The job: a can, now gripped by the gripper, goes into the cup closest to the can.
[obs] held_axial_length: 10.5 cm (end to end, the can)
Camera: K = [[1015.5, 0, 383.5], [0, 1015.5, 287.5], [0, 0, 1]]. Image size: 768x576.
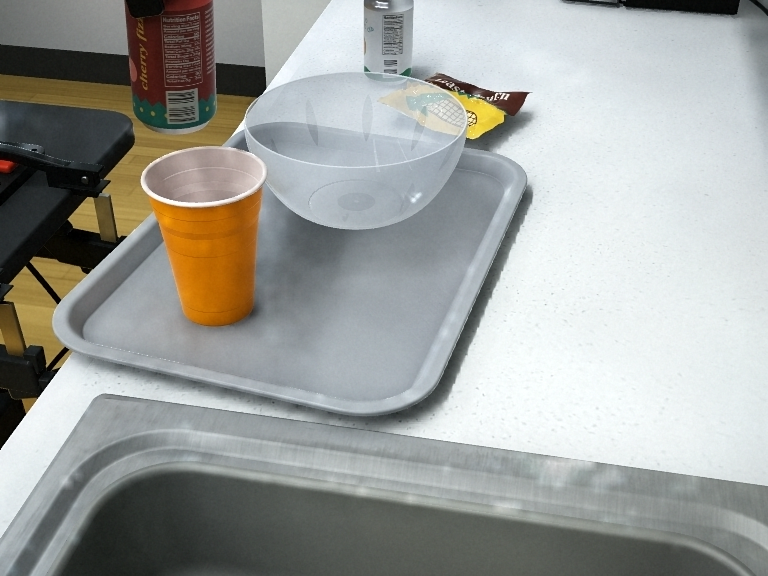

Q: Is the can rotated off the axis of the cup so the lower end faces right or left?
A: left

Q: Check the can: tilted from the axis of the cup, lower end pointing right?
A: no

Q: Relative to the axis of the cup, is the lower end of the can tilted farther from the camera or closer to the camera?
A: farther

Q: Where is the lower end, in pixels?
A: (175, 120)

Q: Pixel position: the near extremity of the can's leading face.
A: (177, 135)

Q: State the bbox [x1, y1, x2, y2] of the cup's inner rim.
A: [144, 147, 262, 202]

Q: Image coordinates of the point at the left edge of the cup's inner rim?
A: (144, 178)

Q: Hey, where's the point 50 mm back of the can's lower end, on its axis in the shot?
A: (172, 52)

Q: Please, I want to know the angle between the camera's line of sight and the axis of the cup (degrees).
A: 63 degrees

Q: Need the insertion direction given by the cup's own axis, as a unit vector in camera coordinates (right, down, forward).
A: [-0.01, 0.83, 0.56]

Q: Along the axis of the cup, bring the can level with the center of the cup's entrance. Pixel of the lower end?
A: (182, 177)
